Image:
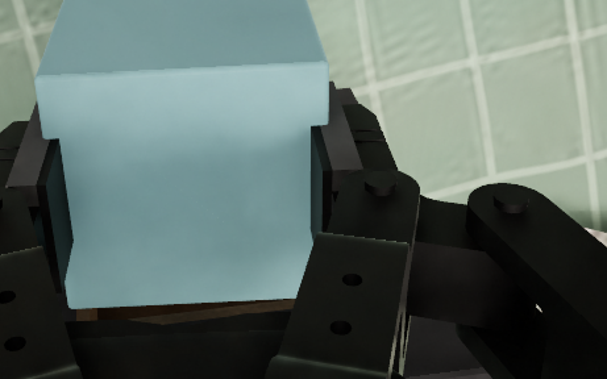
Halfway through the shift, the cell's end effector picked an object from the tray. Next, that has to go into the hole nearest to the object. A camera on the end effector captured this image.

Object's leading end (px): x=196, y=230
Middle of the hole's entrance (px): x=194, y=233
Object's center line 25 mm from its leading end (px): x=189, y=132
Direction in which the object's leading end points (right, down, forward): [0.05, 0.89, 0.46]
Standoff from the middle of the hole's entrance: 14 mm
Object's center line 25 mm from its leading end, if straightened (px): x=191, y=137
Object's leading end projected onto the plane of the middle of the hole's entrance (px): x=198, y=276

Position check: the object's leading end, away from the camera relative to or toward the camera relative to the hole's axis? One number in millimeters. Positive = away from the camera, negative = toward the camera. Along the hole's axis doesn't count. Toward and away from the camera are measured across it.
-16

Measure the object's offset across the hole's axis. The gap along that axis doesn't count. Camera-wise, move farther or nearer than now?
Farther

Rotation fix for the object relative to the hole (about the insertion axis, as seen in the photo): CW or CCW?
CCW

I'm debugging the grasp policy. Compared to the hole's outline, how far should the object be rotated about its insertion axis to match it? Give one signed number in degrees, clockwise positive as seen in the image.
-6.8°

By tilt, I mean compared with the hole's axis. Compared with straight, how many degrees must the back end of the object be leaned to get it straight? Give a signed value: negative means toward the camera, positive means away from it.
-5.1°
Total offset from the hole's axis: 16 mm
